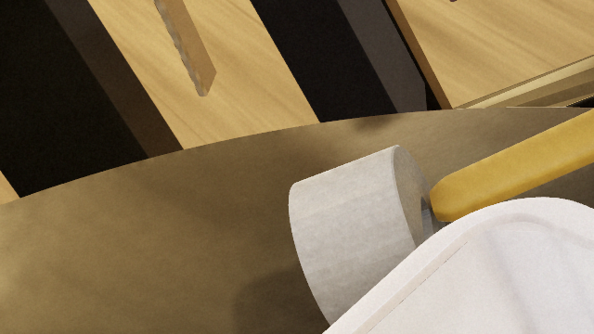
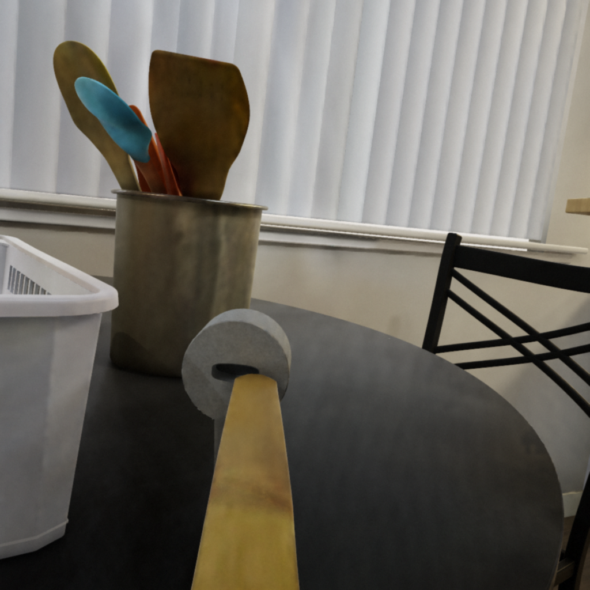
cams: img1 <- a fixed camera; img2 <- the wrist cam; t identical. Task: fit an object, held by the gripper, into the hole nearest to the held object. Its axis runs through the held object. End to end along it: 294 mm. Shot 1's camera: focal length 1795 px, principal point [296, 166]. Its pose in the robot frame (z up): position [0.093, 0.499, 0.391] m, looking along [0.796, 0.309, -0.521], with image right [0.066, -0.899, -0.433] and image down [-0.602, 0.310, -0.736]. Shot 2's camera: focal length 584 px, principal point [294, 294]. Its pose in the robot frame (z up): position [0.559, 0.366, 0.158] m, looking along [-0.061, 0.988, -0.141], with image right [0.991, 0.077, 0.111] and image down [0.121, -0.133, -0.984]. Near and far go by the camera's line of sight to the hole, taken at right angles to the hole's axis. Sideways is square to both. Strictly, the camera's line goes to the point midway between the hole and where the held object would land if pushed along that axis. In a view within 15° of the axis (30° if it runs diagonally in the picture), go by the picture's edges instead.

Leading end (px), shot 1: [433, 206]
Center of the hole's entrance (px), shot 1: [427, 225]
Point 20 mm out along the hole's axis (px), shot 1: [488, 202]
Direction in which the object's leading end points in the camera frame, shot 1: [-0.90, 0.38, 0.21]
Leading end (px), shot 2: [255, 379]
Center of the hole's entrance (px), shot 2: [235, 373]
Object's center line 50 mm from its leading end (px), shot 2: [253, 417]
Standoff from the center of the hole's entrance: 2 mm
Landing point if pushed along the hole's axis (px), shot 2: [255, 378]
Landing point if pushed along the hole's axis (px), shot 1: [428, 208]
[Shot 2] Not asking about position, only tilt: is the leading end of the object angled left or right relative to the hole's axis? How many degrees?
Left, 4°
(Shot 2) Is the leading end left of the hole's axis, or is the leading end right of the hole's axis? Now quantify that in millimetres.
Right, 10 mm
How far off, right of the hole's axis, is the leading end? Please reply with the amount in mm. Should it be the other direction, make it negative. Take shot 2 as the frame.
10
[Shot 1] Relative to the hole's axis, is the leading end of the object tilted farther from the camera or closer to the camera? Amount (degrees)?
Closer, 3°
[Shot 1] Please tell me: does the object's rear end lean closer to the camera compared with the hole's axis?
No
